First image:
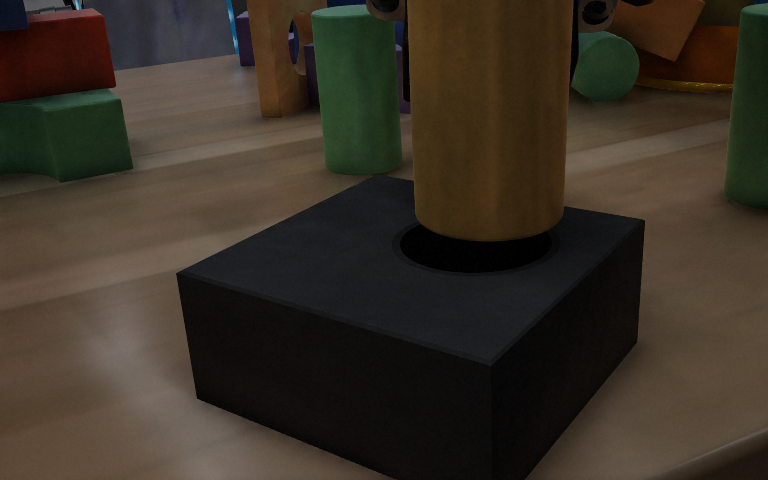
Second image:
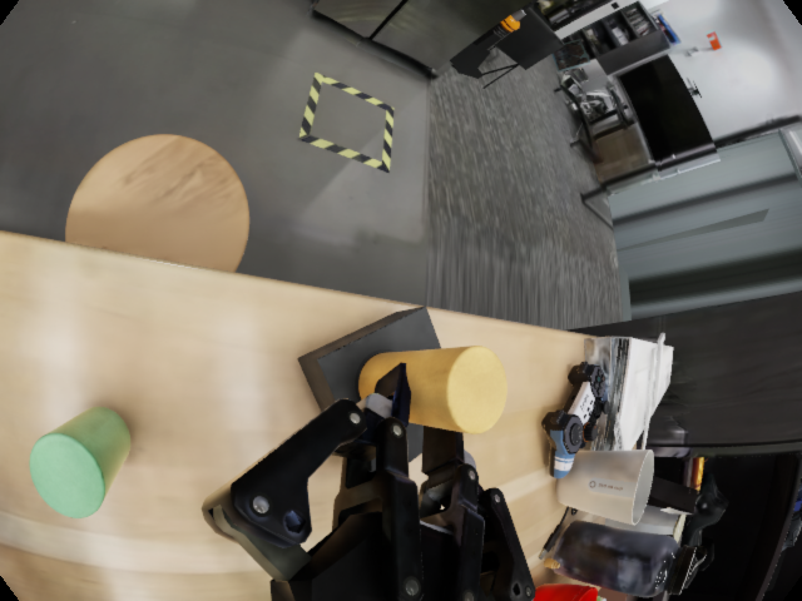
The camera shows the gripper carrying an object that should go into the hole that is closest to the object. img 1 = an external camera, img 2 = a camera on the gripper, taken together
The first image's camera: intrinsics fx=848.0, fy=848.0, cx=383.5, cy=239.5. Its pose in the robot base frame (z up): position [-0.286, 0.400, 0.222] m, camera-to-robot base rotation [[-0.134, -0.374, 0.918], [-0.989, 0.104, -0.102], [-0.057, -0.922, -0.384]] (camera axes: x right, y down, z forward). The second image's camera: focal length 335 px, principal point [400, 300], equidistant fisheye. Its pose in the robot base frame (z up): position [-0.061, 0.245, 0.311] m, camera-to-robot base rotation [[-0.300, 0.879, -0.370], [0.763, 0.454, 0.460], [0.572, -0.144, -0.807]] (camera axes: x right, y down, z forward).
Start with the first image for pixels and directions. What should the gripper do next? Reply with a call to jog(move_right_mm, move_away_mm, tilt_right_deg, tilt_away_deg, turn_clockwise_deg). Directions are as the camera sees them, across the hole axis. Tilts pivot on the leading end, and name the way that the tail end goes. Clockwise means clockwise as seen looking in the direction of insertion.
jog(-3.5, -2.4, 0, 1, 0)

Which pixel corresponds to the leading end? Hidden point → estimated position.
[488, 213]

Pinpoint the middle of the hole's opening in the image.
[475, 241]

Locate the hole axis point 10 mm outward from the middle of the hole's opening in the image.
[474, 205]

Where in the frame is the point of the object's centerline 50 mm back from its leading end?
[488, 16]

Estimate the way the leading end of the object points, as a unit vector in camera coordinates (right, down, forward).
[0.05, 0.92, 0.40]

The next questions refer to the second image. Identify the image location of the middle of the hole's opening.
[386, 383]

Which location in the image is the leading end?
[386, 384]

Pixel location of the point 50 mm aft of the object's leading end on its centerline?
[443, 388]

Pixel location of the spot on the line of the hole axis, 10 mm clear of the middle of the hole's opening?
[395, 384]

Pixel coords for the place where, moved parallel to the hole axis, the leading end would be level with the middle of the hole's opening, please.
[380, 383]

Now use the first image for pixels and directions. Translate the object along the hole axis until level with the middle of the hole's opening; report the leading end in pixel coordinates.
[488, 237]
